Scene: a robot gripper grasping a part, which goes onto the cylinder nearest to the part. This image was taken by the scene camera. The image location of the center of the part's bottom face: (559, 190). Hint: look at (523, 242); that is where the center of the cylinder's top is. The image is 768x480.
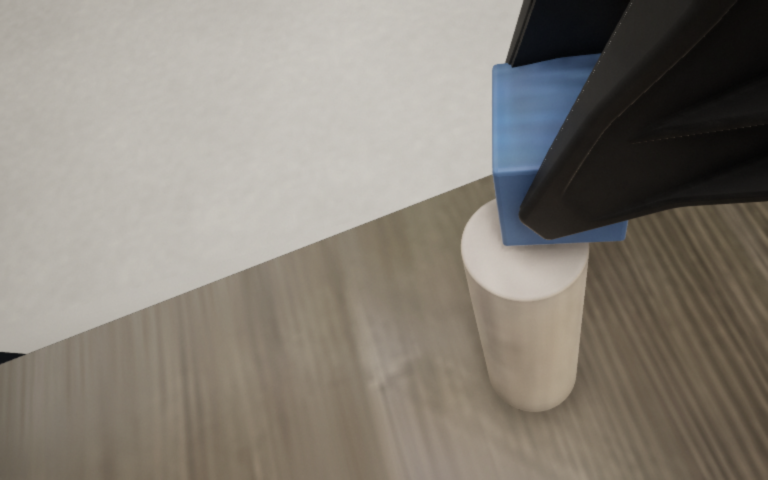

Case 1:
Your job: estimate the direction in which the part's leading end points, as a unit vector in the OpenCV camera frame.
[0.22, 0.50, 0.83]
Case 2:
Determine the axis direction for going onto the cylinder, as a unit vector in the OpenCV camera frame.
[0.21, 0.50, 0.84]
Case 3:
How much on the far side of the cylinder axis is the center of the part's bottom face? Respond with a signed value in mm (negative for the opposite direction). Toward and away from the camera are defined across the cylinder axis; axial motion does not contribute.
+13
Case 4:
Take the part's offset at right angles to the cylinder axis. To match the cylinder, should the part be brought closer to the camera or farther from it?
Closer
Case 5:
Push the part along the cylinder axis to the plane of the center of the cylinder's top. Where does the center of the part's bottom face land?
(559, 196)
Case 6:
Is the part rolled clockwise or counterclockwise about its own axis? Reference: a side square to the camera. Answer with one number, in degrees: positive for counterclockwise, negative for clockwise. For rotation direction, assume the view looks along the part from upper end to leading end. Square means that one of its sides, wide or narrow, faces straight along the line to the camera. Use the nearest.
+3
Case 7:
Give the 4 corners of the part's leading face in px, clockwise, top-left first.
(501, 146), (613, 137), (626, 242), (502, 247)
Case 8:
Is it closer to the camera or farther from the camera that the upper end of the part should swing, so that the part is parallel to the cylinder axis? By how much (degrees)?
0°
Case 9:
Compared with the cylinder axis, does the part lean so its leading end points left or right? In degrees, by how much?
Right, 1°
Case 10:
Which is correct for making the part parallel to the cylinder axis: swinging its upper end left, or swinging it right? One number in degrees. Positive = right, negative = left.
+1
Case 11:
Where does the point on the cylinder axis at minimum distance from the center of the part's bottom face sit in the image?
(523, 237)
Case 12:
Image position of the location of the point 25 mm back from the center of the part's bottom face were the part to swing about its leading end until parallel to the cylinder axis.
(560, 123)
